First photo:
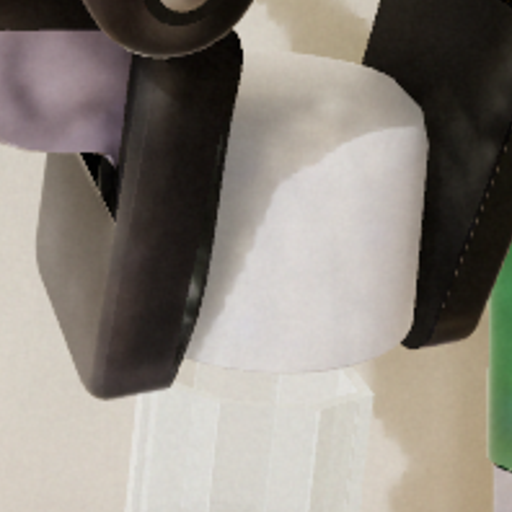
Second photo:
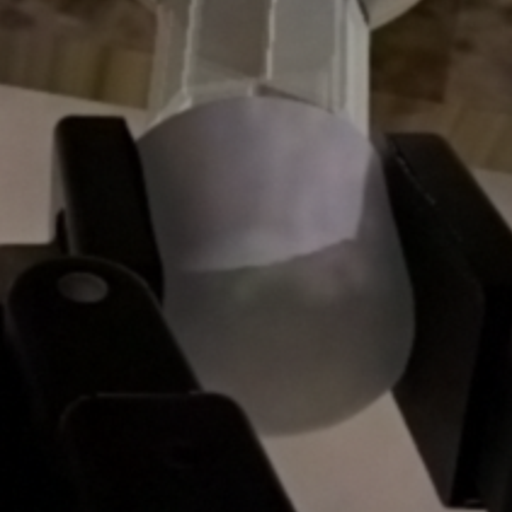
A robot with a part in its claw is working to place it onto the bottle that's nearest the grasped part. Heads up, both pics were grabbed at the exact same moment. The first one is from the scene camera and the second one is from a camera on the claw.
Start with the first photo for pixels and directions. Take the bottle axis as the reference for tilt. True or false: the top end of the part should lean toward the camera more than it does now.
False

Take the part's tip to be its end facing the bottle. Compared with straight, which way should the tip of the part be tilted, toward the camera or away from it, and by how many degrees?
Toward the camera, 13.3°

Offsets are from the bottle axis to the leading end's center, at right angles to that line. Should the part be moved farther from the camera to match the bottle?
No

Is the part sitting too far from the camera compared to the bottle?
Yes

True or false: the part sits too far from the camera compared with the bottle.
True

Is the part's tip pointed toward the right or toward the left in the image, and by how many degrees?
Toward the right, 2.5°

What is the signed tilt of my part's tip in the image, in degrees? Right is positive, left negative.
2.5°

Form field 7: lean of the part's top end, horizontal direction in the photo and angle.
Left, 2.5°
